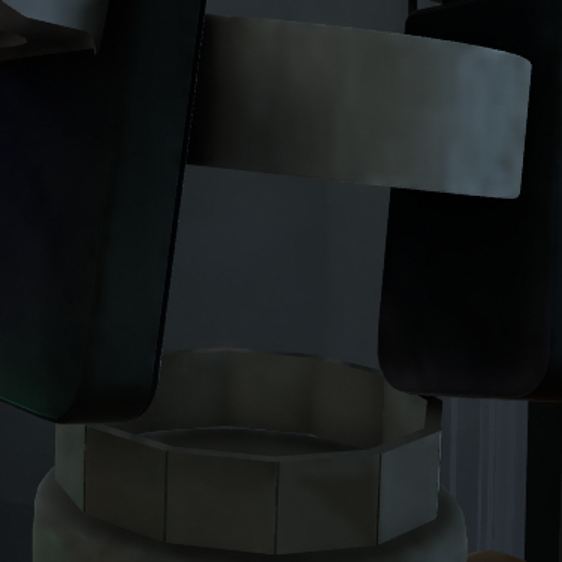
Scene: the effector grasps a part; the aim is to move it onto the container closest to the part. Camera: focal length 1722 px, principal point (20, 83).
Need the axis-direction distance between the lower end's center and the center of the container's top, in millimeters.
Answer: 23 mm
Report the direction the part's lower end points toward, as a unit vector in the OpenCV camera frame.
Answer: [-0.11, 0.99, -0.03]
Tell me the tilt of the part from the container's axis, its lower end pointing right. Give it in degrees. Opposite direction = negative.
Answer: -4
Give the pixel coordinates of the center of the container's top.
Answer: (248, 397)
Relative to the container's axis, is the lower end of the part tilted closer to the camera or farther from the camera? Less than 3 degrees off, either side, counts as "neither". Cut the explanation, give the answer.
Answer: closer
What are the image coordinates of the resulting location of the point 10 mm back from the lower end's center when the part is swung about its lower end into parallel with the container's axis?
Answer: (276, 58)
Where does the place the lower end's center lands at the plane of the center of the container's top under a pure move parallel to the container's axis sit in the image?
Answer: (266, 422)
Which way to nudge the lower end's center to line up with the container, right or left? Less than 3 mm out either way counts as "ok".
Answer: ok
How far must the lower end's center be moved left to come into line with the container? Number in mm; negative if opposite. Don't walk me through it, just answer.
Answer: +2
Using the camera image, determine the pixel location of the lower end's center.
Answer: (273, 172)
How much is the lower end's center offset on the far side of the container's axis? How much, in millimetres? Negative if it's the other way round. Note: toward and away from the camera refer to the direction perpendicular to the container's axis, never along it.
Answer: -7
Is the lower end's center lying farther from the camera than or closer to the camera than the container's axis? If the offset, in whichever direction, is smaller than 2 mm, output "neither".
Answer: closer
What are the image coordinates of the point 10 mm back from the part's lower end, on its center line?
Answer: (285, 59)
